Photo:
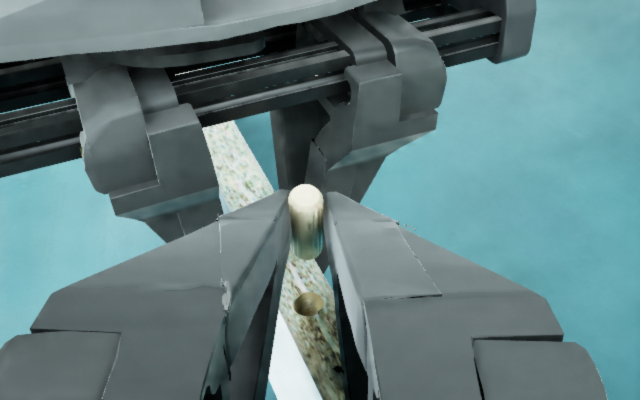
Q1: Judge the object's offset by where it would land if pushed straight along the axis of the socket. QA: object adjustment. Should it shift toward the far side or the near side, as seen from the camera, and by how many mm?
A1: Near side, 4.3 mm
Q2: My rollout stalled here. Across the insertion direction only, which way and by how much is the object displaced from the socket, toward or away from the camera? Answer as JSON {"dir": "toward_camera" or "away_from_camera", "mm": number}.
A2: {"dir": "away_from_camera", "mm": 4.3}
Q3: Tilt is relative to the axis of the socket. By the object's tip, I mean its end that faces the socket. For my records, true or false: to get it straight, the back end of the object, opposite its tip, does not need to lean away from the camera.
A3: False
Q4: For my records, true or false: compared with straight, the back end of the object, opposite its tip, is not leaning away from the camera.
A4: True
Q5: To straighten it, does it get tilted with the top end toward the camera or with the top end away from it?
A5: Top away
